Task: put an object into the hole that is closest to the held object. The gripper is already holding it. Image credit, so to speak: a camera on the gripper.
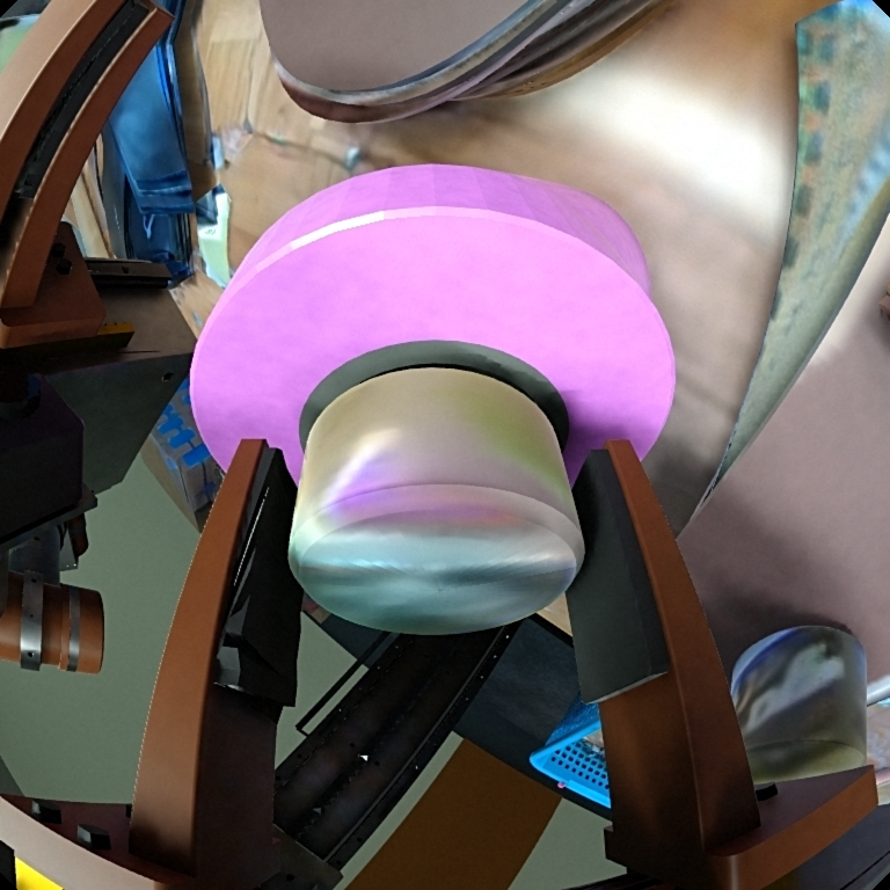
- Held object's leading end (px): (433,476)
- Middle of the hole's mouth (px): (435,450)
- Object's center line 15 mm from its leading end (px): (435,547)
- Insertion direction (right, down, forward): [-0.05, -0.80, 0.60]
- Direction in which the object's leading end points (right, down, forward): [-0.04, -0.72, 0.69]
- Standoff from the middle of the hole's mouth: 1.2 cm
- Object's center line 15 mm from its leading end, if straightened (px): (436,552)
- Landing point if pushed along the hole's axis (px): (431,424)
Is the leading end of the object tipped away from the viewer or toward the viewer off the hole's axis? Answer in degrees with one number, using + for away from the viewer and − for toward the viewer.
7
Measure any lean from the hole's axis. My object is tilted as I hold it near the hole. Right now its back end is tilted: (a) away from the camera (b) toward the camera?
b
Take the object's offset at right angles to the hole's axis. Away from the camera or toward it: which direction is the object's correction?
Away from the camera.
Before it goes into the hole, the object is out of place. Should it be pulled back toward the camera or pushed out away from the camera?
Pushed out
